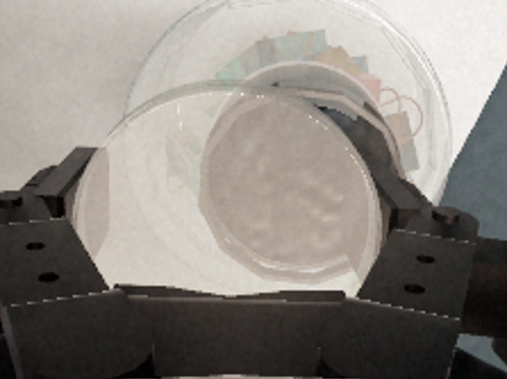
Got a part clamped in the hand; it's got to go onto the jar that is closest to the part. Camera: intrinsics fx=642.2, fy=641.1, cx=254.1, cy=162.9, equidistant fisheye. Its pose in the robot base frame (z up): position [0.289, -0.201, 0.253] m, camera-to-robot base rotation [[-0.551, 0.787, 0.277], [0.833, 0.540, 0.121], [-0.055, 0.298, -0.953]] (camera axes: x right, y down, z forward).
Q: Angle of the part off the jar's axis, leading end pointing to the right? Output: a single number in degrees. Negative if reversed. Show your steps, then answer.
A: Leading end at (226, 226)
10 mm back along its center line: (226, 248)
If it were straight, that would be at (221, 248)
The difference has a component of 5.1 px to the right
At about 5.49 px/mm, that's 5.1 / 5.49 = 0.9 mm
Its tail end leans asin(0.9 / 10) = 5° that way, so its leading end points to the left
=> -5
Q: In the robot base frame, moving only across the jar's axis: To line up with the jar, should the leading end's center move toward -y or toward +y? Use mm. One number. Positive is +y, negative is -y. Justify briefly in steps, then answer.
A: Move to the right ≈ 15.7 mm, along [-0.48, 0.88, 0.00]
Move further from the camera ≈ 3.4 mm, along [0.88, 0.48, 0.00]
y: 15.7 × 0.88 + 3.4 × 0.48 = 15.4 mm
=> +15.4
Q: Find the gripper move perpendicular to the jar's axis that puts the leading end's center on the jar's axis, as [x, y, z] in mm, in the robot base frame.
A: [-4.6, 15.4, 0.0]
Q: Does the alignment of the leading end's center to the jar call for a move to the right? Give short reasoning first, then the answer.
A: Leading end at (226, 226), jar at (302, 192)
Gap along the axis ≈ 33.6 mm
Pushed straight on, it lands at (239, 173)
Its miss has a component of 63.8 px to the left
Scale that way ≈ 4.07 px/mm
Offset = 63.8 / 4.07 = 15.7 mm
=> Yes
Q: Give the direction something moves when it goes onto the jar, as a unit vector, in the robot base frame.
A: [0.00, 0.00, -1.00]
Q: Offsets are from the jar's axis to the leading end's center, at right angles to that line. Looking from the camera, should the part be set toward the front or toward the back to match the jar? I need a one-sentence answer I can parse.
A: It should be set toward the back.
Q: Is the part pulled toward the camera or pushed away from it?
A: pulled
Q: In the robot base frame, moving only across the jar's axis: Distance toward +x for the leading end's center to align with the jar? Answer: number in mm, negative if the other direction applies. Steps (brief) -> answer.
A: Move to the right ≈ 15.7 mm, along [-0.48, 0.88, 0.00]
Move further from the camera ≈ 3.4 mm, along [0.88, 0.48, 0.00]
x: 15.7 × -0.48 + 3.4 × 0.88 = -4.5 mm
=> -4.5
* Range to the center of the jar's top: 15.9 cm
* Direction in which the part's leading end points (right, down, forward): [-0.04, -0.29, 0.96]
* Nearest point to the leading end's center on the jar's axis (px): (304, 250)
